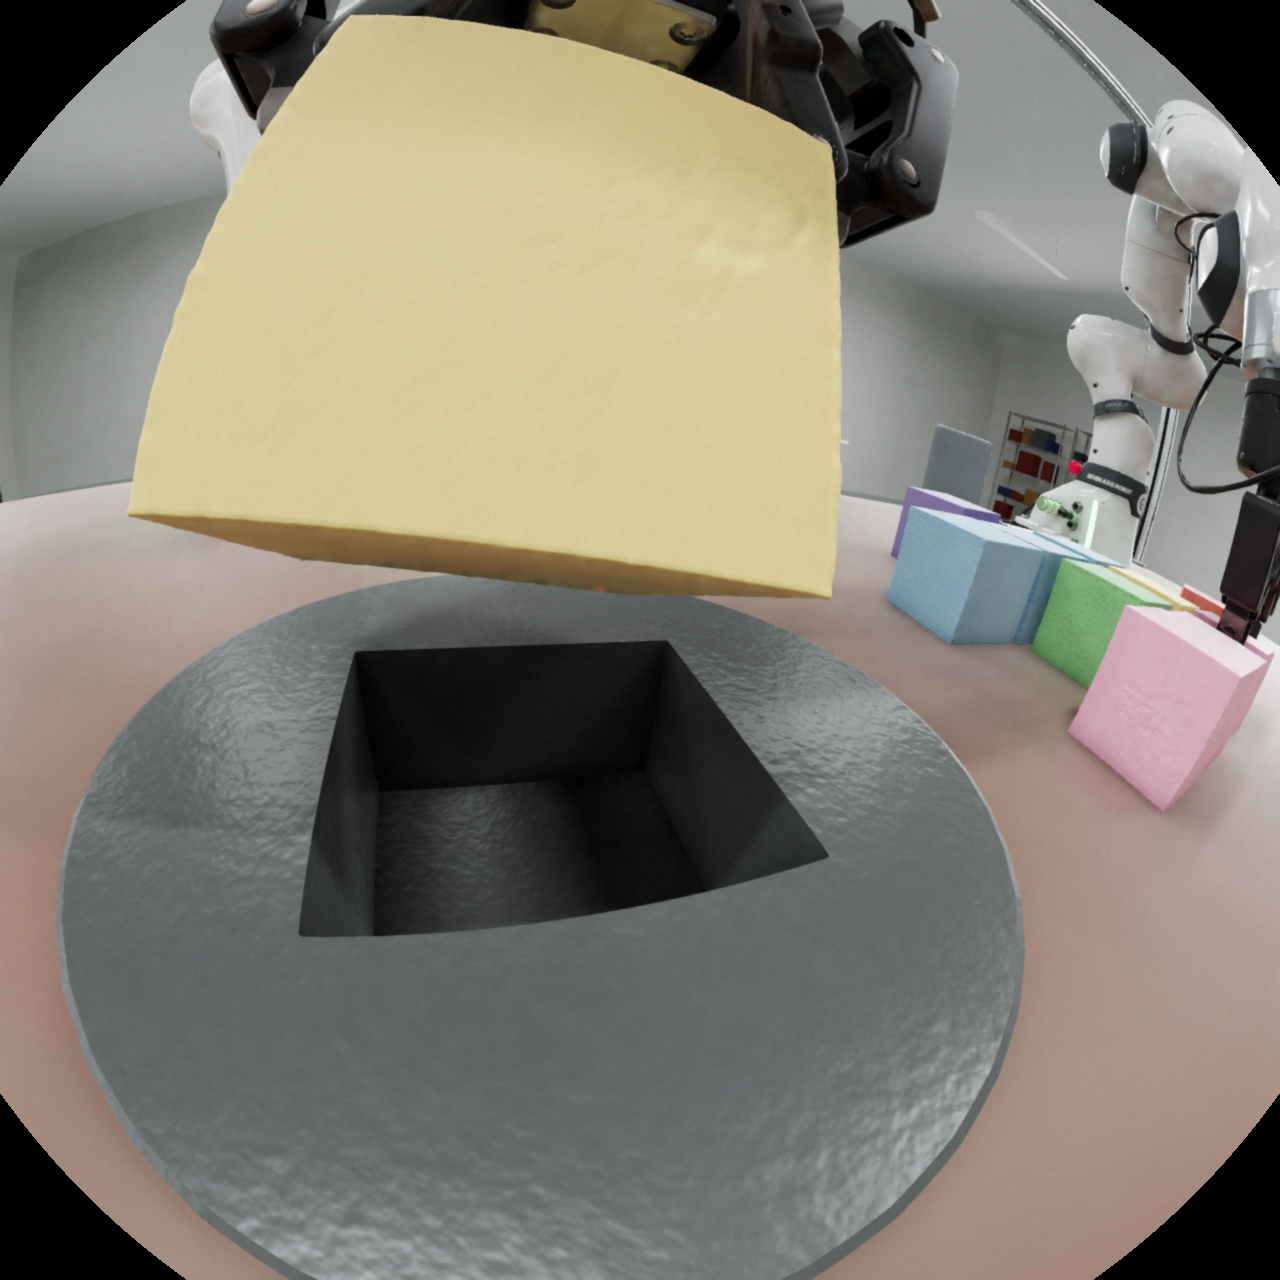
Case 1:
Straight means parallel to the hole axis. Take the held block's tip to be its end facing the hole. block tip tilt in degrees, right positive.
-5

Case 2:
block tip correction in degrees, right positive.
5

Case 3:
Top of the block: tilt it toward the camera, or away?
Toward

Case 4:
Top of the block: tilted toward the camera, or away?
Away

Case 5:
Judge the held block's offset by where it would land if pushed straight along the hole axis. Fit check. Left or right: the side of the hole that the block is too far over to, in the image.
Left
